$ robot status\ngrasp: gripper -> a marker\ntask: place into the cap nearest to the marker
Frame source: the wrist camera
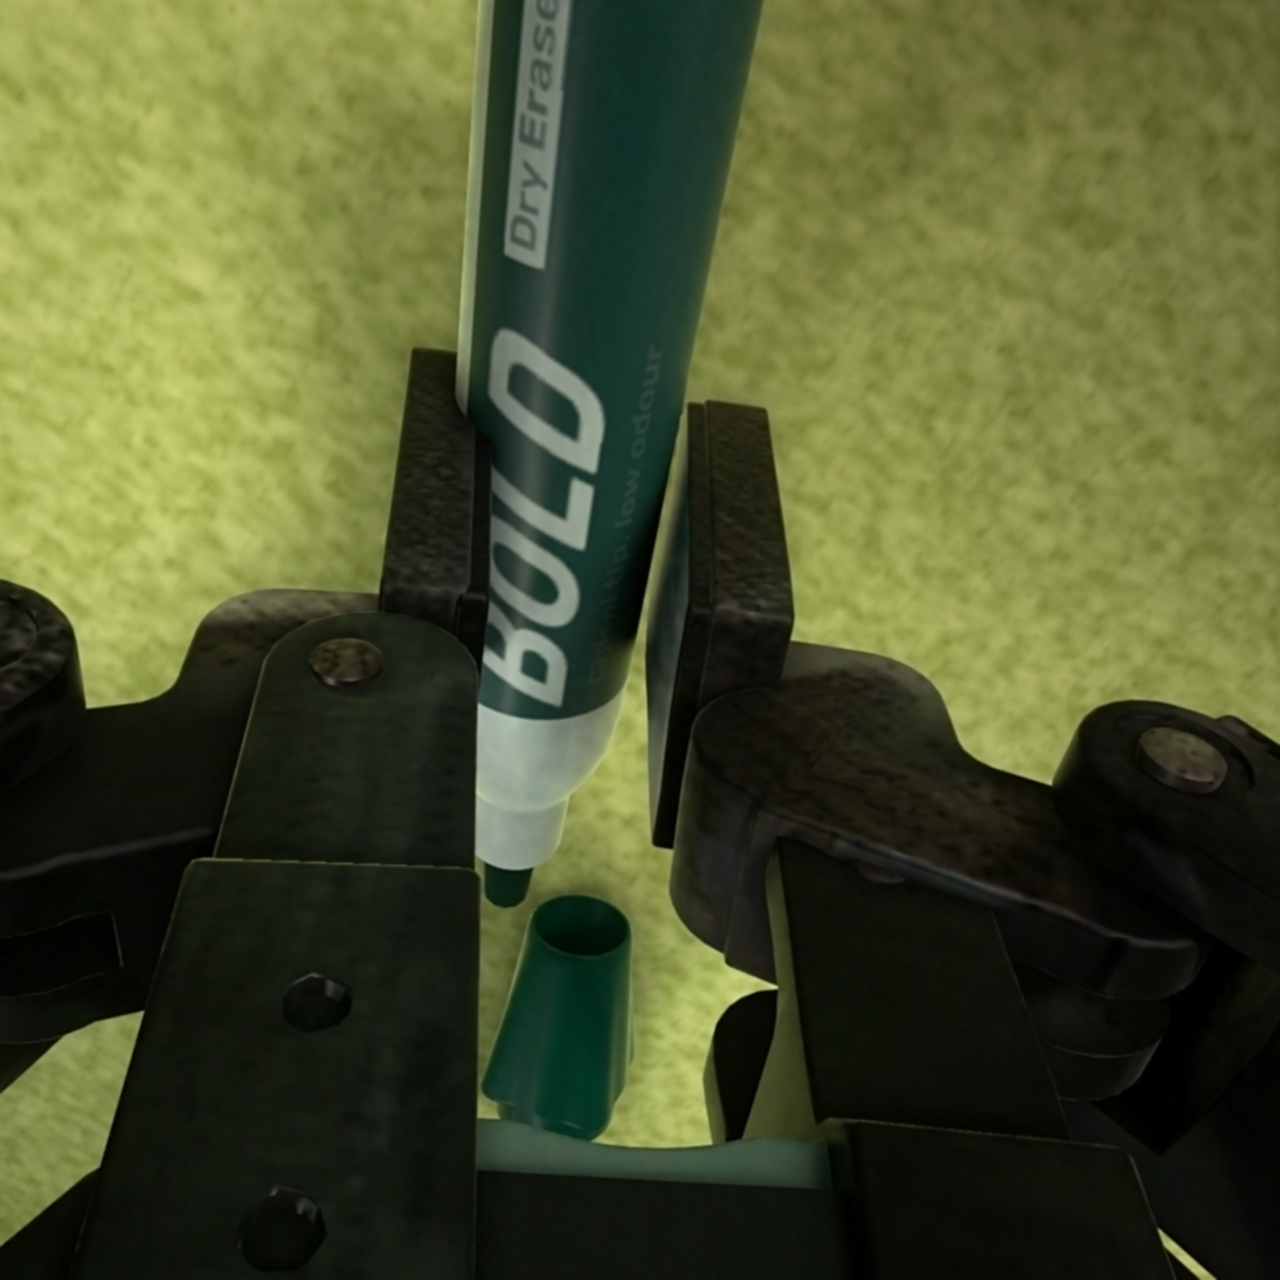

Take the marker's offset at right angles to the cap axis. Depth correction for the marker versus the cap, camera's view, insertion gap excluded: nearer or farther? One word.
farther
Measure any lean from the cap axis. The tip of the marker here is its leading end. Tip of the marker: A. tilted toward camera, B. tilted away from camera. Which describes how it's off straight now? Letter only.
B
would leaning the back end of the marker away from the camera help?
yes
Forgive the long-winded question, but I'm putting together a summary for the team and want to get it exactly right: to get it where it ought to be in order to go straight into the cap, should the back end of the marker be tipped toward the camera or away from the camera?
Away
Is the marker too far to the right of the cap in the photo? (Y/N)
N
